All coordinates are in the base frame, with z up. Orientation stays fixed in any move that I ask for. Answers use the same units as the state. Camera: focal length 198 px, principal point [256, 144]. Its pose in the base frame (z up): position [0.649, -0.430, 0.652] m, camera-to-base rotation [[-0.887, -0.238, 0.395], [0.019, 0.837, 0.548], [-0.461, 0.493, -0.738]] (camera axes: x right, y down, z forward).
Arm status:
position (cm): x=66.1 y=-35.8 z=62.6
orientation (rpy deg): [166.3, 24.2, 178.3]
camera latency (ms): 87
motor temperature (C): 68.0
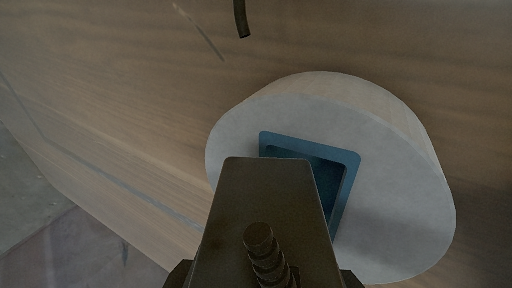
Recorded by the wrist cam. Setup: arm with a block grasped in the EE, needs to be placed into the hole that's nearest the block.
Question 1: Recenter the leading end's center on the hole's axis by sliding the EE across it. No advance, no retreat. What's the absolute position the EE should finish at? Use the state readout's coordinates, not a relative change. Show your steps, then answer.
Now at x=66.1 y=-35.8 z=62.6
Move by x=-1.1 y=0.3 z=0.0
x: 66.1 - 1.1 = 65.0
y: -35.8 + 0.3 = -35.5
z: 62.6 + 0.0 = 62.6
=> x=65.0 y=-35.5 z=62.6
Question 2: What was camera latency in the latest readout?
87 ms
